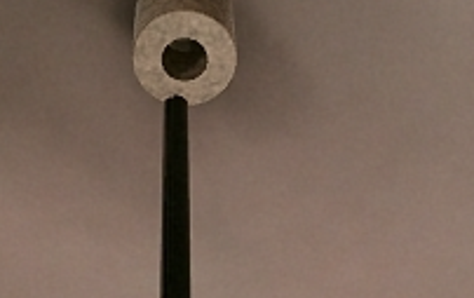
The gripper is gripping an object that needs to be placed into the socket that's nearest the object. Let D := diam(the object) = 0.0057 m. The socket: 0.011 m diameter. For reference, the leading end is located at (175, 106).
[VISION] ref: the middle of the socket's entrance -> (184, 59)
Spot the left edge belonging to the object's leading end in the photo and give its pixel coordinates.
(162, 106)
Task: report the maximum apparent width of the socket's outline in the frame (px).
47
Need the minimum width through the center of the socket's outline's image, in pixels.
43
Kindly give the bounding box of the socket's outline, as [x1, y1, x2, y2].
[161, 38, 207, 81]
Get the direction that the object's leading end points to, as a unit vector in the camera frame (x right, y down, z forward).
[-0.01, -0.61, 0.79]
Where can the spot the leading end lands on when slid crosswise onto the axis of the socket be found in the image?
(184, 89)
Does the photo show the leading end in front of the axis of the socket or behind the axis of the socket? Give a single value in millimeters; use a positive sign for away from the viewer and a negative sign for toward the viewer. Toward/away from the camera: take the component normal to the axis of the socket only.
4.1
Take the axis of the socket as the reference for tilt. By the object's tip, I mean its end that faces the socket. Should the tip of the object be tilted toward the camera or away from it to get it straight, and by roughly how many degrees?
Away from the camera, 2.2°
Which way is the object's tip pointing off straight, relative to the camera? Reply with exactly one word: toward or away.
toward
